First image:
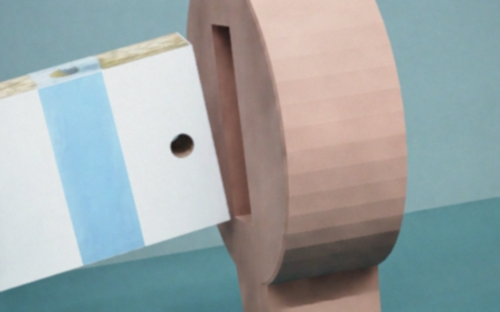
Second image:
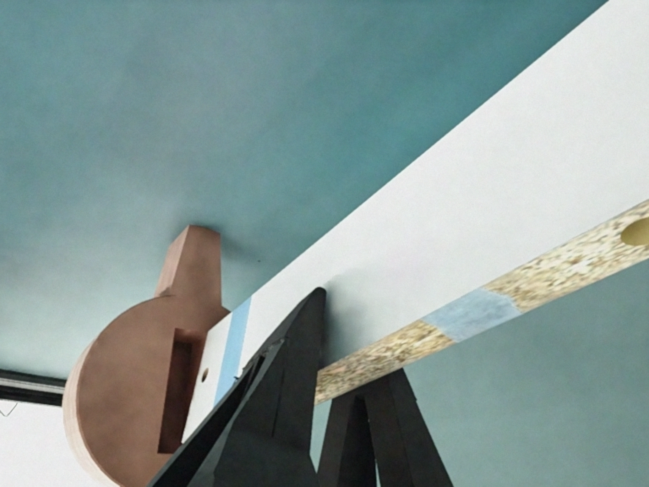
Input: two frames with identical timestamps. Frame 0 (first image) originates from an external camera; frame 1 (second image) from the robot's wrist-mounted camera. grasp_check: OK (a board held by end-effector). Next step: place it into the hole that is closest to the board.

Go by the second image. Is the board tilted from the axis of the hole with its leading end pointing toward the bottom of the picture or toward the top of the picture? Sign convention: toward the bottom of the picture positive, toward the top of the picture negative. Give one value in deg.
+6
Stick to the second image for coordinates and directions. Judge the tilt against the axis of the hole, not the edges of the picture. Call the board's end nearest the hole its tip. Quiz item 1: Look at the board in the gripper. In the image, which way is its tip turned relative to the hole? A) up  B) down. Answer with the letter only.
B
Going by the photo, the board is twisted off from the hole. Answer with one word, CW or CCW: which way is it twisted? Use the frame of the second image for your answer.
CW
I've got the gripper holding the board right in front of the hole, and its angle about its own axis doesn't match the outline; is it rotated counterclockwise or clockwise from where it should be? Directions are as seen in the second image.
It's rotated 10° clockwise from where it should be.
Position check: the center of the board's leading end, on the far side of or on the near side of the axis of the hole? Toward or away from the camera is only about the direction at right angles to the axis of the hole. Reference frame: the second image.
far side
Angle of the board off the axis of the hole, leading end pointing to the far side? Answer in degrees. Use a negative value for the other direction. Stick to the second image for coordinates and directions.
-5
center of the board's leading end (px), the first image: (204, 126)
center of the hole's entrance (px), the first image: (231, 124)
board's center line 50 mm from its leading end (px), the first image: (32, 177)
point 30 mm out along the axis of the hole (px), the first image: (126, 140)
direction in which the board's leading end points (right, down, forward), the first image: [0.93, -0.28, 0.22]
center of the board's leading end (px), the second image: (211, 387)
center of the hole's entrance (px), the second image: (185, 388)
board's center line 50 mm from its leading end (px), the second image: (267, 351)
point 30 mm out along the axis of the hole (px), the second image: (211, 378)
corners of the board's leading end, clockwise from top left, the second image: (208, 331), (235, 341), (214, 450), (181, 442)
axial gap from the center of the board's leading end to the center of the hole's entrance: 5.2 mm
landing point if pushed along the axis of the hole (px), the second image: (206, 389)
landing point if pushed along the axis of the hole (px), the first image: (221, 123)
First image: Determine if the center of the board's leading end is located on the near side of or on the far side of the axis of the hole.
far side
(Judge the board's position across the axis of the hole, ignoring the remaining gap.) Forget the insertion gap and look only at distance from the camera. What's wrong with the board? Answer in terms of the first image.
Too far from the camera.
